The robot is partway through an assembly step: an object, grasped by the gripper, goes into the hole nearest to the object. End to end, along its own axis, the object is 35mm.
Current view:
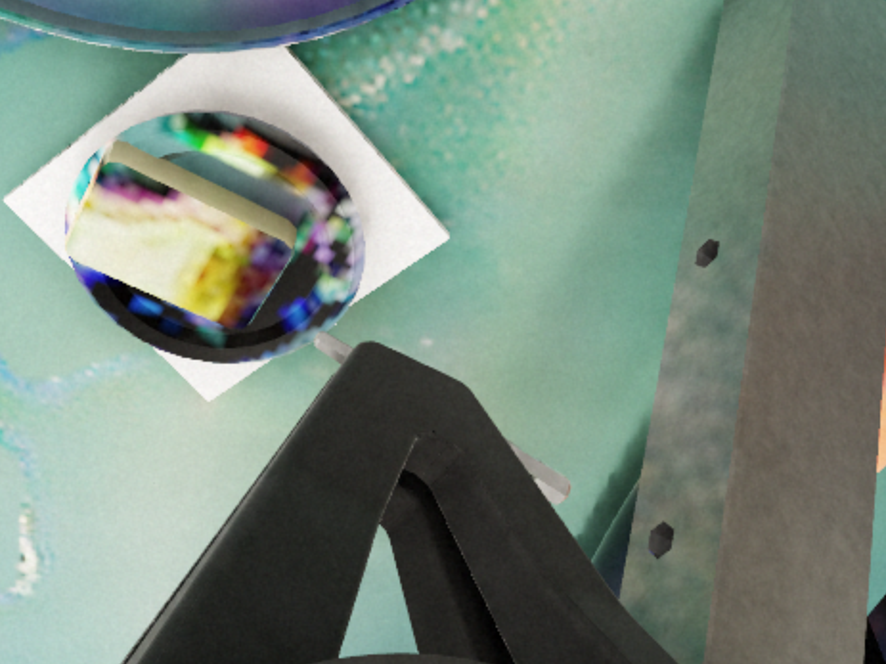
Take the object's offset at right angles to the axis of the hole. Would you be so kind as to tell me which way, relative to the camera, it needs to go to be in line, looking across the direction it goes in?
Toward the camera
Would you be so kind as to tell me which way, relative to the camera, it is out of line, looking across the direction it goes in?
Away from the camera
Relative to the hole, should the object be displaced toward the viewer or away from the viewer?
Toward the viewer
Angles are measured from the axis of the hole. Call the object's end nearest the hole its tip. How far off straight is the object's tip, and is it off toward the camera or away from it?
7°, toward the camera
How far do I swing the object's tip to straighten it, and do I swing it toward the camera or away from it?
7°, away from the camera
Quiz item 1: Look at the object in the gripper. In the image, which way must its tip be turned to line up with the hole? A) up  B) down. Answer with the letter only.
A
